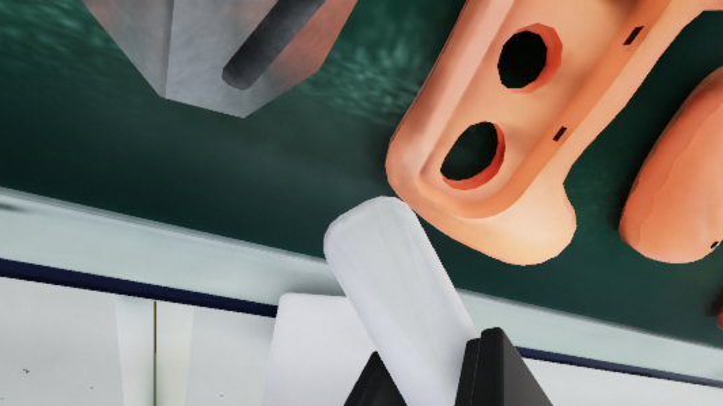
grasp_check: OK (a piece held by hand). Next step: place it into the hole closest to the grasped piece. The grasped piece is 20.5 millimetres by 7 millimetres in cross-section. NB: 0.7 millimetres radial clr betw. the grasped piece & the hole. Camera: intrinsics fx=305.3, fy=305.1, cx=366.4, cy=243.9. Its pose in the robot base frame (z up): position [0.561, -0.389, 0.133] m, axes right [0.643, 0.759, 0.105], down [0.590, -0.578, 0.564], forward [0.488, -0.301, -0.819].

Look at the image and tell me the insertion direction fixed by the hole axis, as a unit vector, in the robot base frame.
[-0.90, 0.00, -0.45]
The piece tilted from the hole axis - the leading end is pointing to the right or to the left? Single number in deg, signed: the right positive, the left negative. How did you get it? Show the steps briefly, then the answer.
Leading end at (353, 208)
30 mm back along its center line: (422, 334)
If it were straight, that would be at (442, 319)
The difference has a component of 23.9 px to the left
At about 4.71 px/mm, that's 23.9 / 4.71 = 5.1 mm
Its tail end leans asin(5.1 / 30) = 10° that way, so its leading end points to the right
Final answer: +10
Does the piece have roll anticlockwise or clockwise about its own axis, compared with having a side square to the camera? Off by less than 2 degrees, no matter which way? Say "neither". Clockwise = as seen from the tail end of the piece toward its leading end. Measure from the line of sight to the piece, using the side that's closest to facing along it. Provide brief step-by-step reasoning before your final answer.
Across its leading end, its midline runs from (324, 225) to (384, 190)
Square to the camera, that would run from (322, 225) to (385, 190)
So it's rolled about 14° anticlockwise
Final answer: anticlockwise
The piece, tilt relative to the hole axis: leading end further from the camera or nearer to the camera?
further
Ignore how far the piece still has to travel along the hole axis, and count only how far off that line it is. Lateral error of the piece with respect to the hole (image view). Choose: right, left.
Left
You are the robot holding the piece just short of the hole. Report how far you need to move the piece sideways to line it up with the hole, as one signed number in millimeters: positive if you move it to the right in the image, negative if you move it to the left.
+8.2 mm
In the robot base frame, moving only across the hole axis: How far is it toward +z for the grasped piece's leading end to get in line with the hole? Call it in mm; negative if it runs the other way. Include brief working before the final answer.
Move to the right ≈ 8.2 mm, along [0.09, 0.98, -0.18]
Move further from the camera ≈ -13.1 mm, along [0.44, -0.20, -0.88]
z: 8.2 × -0.18 + -13.1 × -0.88 = 10.1 mm
Final answer: +10.1
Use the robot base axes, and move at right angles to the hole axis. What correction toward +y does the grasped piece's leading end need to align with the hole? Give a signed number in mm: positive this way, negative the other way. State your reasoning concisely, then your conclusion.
Move to the right ≈ 8.2 mm, along [0.09, 0.98, -0.18]
Move further from the camera ≈ -13.1 mm, along [0.44, -0.20, -0.88]
y: 8.2 × 0.98 + -13.1 × -0.2 = 10.7 mm
Final answer: +10.7
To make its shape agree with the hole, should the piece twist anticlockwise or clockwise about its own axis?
anticlockwise
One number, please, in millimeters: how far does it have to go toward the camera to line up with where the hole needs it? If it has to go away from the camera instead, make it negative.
+13.1 mm
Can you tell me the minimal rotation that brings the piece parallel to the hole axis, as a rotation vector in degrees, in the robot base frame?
[-4, 4, 8]
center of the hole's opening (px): (275, 33)
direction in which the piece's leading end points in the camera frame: [-0.48, -0.88, -0.06]
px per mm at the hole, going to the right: 6.6
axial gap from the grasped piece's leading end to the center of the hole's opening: 27.5 mm
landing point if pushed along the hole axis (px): (266, 99)
